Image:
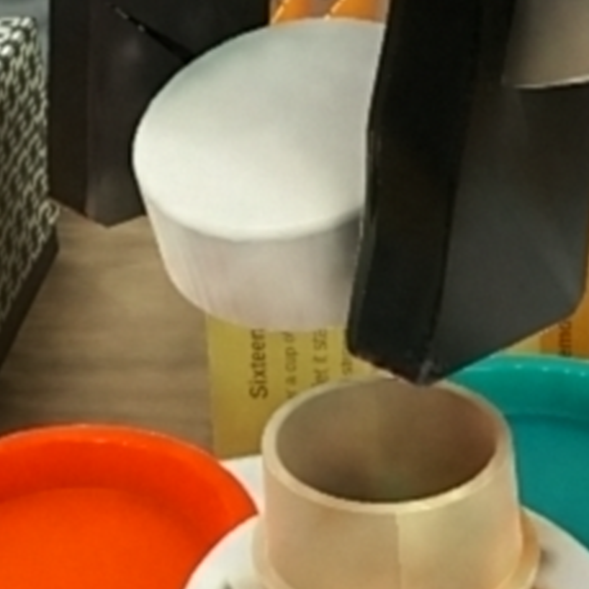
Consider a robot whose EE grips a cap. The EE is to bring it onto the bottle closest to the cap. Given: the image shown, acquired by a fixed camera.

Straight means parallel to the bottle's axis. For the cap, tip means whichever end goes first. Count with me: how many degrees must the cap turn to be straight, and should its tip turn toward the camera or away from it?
16.8 degrees, toward the camera.

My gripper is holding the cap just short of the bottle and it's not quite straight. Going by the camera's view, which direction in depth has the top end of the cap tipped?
Toward the camera

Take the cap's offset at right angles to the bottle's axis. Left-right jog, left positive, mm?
-4 mm

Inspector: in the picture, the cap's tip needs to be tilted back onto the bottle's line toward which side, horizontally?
Left

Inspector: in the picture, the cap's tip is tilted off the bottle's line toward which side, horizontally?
Right

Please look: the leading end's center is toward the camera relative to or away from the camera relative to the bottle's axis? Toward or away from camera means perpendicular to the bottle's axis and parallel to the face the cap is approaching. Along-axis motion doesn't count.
Away

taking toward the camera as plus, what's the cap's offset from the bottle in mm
-5 mm
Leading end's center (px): [316, 215]
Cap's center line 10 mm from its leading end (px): [292, 129]
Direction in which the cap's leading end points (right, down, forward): [0.32, 0.70, 0.64]
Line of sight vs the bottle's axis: 55.2 degrees
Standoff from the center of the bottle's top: 20 mm
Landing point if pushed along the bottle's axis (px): [330, 407]
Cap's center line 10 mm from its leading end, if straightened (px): [309, 108]
